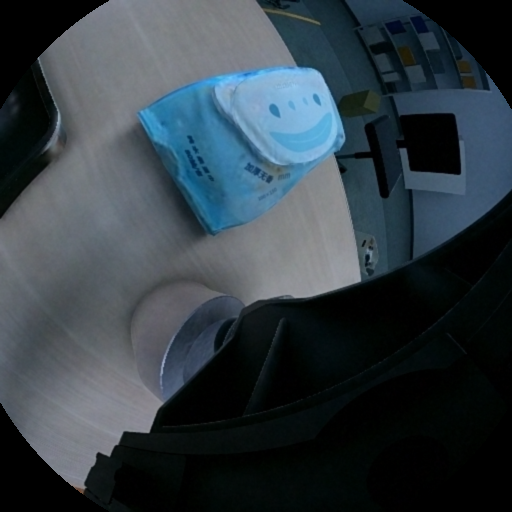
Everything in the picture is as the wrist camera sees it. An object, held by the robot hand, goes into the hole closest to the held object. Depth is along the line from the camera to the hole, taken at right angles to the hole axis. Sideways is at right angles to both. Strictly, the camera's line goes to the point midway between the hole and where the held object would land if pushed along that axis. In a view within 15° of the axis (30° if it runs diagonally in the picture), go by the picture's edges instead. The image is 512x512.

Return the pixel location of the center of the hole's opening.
[216, 360]

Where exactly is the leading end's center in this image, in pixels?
[232, 339]

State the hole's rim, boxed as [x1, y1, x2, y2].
[183, 319, 240, 397]

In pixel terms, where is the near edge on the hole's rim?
[189, 350]

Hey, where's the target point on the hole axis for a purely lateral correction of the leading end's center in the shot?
[229, 367]

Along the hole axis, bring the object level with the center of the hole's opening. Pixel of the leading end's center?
[217, 333]

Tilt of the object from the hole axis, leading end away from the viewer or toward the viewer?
away

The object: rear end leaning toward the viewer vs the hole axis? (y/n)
yes
